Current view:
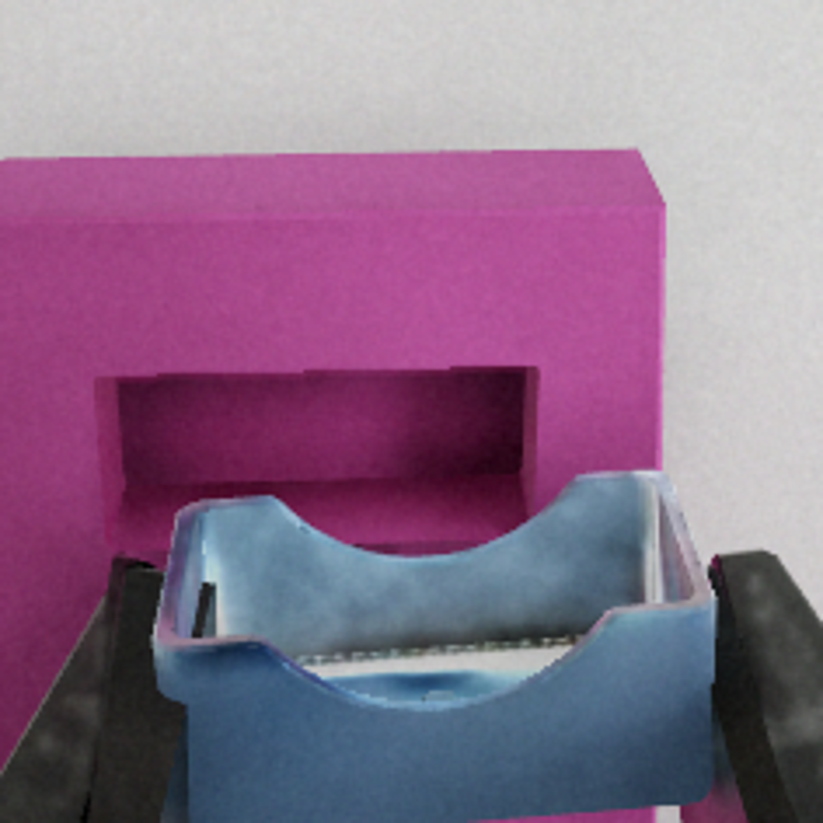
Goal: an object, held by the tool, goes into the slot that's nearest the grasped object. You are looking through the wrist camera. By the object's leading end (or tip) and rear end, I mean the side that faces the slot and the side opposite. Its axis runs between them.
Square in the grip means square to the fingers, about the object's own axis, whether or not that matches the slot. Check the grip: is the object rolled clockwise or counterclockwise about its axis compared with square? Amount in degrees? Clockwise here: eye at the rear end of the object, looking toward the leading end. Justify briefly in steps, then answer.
Across its leading end, its midline runs from (186, 591) to (670, 555)
Square in the fingers, that would run from (185, 586) to (670, 560)
So it's rolled about 1° counterclockwise
So: counterclockwise, 1 degree

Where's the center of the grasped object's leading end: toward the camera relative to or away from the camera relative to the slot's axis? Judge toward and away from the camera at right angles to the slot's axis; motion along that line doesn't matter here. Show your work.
Leading end at (430, 573), slot at (319, 458)
Gap along the axis ≈ 16.9 mm
Pushed straight in, it lands at (422, 443)
Its miss has a component of 13.7 px toward the camera
Scale that way ≈ 16.92 px/mm
Offset = 13.7 / 16.92 = 0.8 mm
So: toward

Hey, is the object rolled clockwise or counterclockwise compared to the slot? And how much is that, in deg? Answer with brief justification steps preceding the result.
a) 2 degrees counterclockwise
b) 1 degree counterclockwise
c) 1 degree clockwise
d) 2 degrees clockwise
Across its leading end, its midline runs from (186, 591) to (670, 555)
Matched to the slot, that would run from (185, 581) to (670, 565)
So it's rolled about 2° counterclockwise
So: a
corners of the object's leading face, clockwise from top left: (179, 500), (668, 466), (673, 643), (193, 680)
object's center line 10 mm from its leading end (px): (438, 668)
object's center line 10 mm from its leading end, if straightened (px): (436, 670)
